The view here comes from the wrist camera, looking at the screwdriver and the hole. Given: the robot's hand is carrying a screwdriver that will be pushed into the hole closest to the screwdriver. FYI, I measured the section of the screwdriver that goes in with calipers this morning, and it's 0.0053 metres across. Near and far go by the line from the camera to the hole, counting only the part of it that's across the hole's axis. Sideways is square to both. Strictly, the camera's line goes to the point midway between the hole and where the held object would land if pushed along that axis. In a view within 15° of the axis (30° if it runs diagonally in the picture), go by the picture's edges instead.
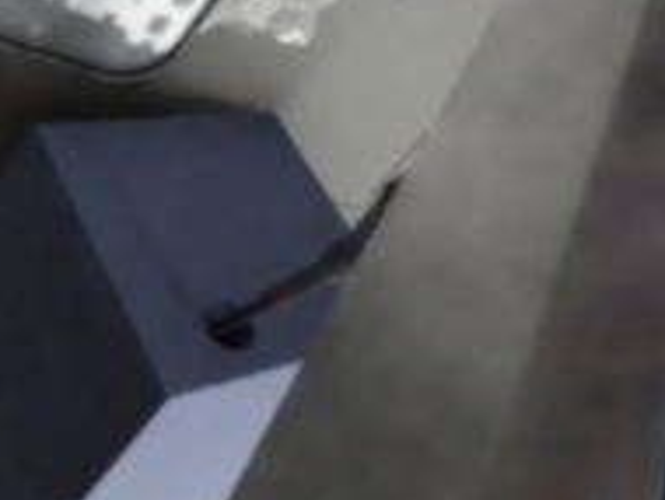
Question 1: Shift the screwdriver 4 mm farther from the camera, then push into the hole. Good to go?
Not yet. Tilt the screwdriver's back end 11° left and 17° farther from the camera, pivoting on its leading end. Then make that move, and push it straight in.
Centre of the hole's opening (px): (227, 323)
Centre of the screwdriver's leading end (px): (209, 332)
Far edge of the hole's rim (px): (241, 306)
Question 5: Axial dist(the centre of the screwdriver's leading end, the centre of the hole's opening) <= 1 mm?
Yes
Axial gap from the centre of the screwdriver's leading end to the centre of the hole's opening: 0 mm
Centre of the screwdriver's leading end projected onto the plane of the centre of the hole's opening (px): (208, 334)
